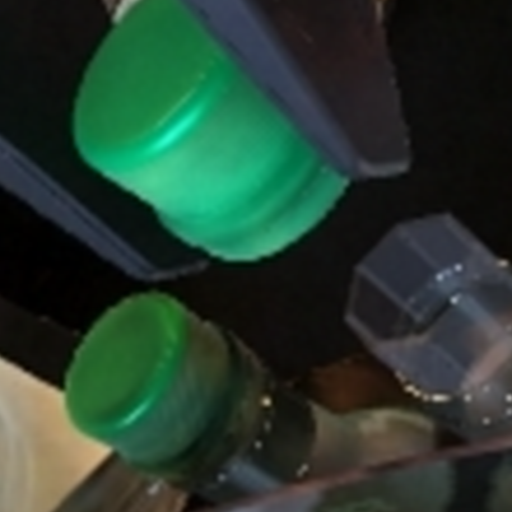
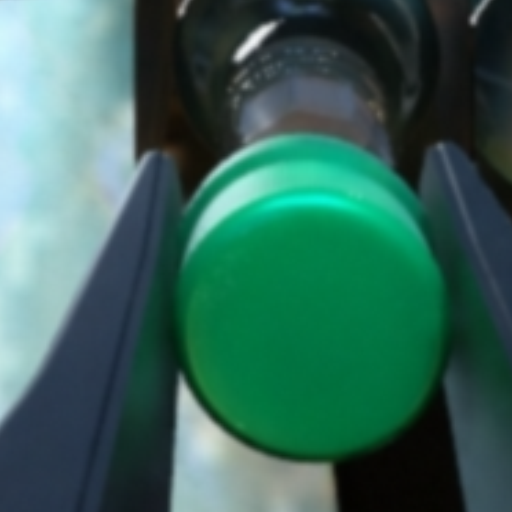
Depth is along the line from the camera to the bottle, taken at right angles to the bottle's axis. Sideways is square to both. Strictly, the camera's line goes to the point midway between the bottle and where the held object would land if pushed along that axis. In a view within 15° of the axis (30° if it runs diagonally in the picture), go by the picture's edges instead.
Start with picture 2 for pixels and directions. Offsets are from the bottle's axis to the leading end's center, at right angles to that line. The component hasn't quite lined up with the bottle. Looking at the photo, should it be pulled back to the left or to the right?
It should be pulled back to the right.

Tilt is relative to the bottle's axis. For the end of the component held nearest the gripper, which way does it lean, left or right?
right

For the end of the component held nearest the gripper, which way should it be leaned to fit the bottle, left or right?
left

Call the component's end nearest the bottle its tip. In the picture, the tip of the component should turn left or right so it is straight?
right

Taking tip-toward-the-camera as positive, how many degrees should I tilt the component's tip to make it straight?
2 degrees

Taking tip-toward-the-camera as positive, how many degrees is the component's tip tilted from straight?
-2 degrees

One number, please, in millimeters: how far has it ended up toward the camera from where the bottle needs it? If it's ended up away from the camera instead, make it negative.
+1.5 mm
